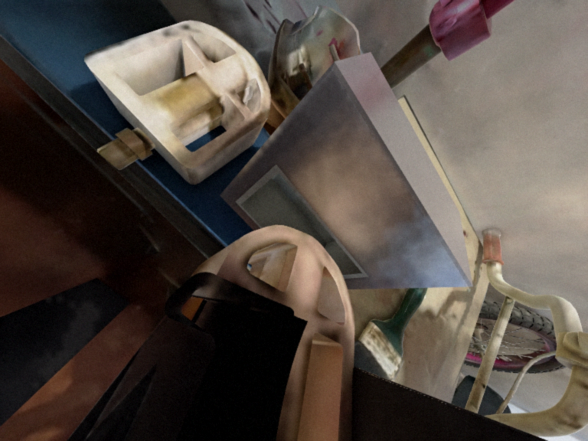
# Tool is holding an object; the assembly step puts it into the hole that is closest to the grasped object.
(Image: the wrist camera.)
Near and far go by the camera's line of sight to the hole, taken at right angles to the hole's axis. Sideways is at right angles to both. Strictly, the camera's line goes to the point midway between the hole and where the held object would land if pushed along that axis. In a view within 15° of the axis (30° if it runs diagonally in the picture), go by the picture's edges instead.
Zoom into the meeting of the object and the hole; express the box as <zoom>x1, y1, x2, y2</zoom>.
<zoom>160, 110, 410, 360</zoom>
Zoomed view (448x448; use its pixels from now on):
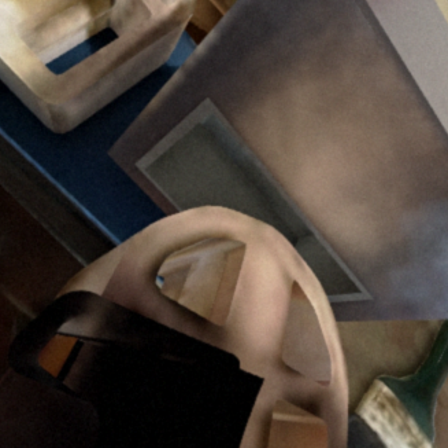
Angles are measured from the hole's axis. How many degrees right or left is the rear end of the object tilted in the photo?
14° right.
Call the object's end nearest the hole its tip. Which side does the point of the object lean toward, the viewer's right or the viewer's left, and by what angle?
The viewer's left, 14°
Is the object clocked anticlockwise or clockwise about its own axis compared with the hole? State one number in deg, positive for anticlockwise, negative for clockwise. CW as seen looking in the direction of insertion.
0
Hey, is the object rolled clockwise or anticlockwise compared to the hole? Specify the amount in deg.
0 degrees
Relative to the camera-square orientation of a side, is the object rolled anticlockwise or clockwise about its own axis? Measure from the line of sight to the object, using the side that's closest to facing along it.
Clockwise
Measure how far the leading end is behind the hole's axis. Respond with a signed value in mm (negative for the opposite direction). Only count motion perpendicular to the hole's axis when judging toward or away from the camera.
-0.6
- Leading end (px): [231, 250]
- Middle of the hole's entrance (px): [246, 227]
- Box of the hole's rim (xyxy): [143, 111, 362, 301]
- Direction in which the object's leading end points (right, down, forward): [0.24, -0.73, 0.64]
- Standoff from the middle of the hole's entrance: 9.3 mm
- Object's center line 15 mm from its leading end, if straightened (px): [201, 295]
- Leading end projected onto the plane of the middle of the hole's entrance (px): [246, 226]
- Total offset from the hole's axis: 0.6 mm
